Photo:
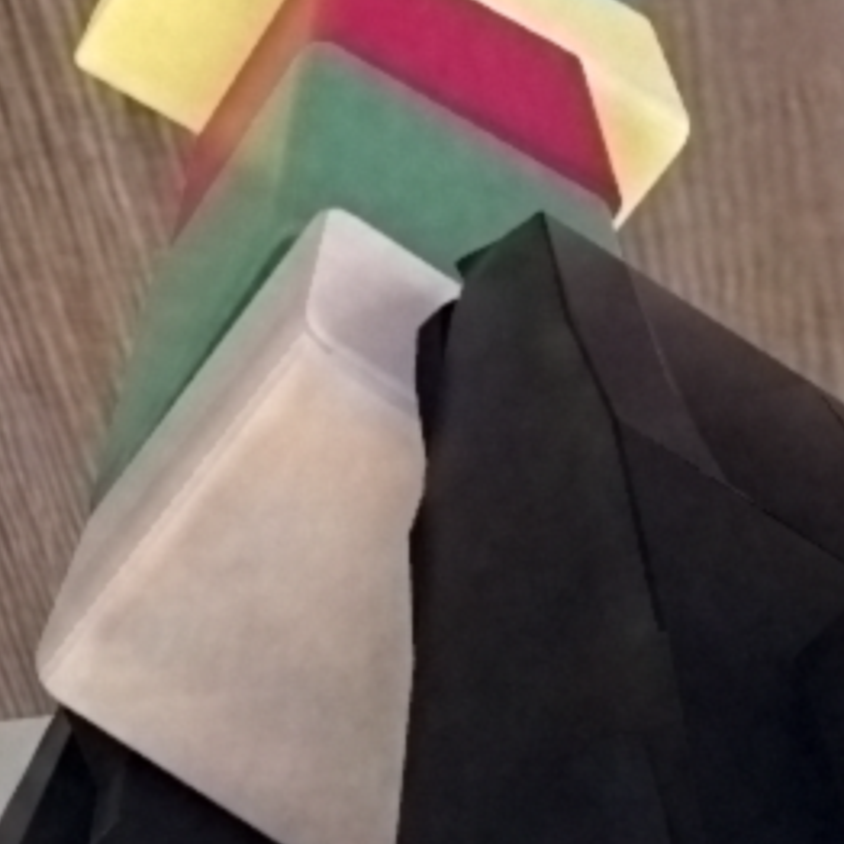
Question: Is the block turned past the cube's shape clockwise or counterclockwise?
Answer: clockwise

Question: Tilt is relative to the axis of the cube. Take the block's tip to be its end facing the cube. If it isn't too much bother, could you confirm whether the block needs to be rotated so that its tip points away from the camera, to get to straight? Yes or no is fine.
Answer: No

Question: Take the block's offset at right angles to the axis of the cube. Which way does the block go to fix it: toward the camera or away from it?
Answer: Away from the camera, 2.7 mm.

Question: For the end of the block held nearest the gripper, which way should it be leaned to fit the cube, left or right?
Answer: right

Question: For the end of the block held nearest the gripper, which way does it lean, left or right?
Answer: left

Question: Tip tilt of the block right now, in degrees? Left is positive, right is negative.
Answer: -4°

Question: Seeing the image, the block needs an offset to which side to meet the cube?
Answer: The left
